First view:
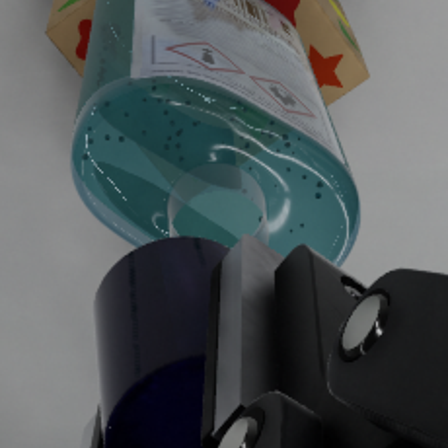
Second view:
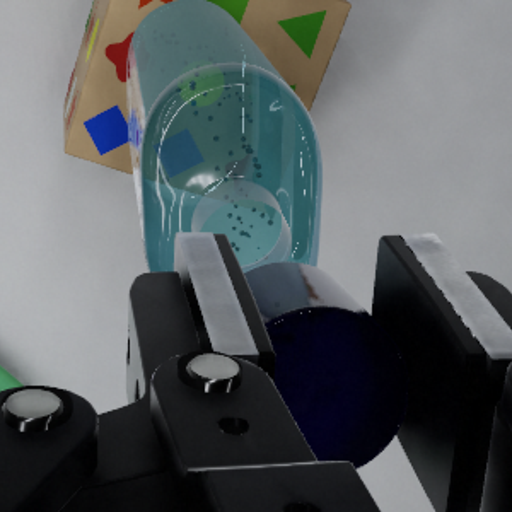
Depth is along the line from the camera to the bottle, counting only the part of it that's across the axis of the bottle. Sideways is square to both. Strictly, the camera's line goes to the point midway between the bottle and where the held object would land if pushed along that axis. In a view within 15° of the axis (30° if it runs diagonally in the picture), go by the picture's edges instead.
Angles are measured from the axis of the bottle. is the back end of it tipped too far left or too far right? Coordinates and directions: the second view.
right

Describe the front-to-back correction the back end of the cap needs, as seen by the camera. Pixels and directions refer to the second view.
Leaning away from the camera

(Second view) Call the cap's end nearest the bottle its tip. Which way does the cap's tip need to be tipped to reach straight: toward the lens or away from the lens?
Toward the lens, by 6.8°.

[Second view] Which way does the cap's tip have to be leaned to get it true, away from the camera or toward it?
Toward

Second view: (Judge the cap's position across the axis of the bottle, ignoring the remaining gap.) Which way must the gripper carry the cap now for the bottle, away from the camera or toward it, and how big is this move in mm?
Toward the camera, 6.6 mm.

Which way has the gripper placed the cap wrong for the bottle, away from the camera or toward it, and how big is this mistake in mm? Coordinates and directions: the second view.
Away from the camera, 6.6 mm.
